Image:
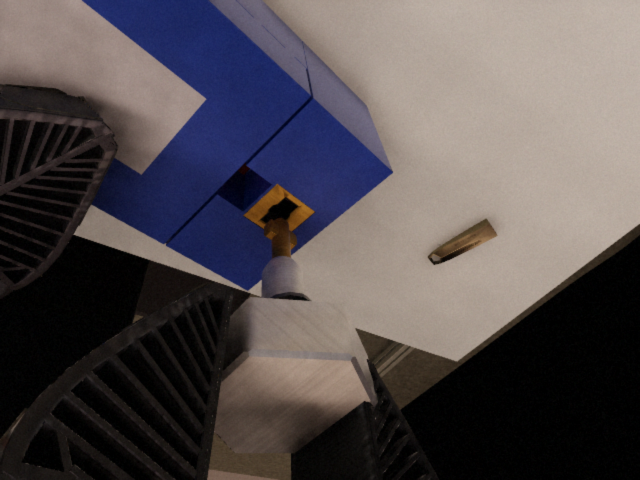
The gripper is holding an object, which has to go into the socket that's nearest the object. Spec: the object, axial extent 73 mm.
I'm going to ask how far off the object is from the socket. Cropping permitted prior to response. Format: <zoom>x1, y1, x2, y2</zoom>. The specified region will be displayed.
<zoom>180, 160, 330, 310</zoom>
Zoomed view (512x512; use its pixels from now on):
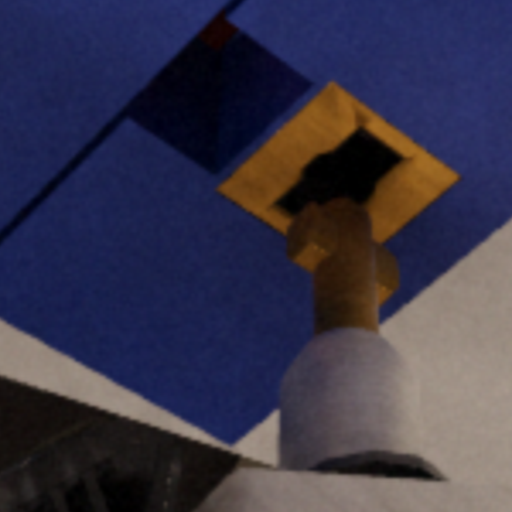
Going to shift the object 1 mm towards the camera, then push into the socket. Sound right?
Not yet. Swing the object's back end 5° away from the camera, pivoting on its leading end. Then make that move, and slide it straight in.
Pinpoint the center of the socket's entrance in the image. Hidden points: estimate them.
[339, 183]
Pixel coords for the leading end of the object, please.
[340, 208]
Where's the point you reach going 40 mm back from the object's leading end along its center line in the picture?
[353, 485]
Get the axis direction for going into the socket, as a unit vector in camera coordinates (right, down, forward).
[-0.09, -0.66, 0.75]
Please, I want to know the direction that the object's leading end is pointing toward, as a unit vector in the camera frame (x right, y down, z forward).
[-0.10, -0.59, 0.80]
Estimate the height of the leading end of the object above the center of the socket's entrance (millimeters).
3 mm
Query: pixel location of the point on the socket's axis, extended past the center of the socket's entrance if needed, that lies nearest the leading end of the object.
[340, 204]
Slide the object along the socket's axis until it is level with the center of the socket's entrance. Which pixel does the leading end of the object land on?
[340, 188]
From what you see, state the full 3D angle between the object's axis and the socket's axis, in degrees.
5°
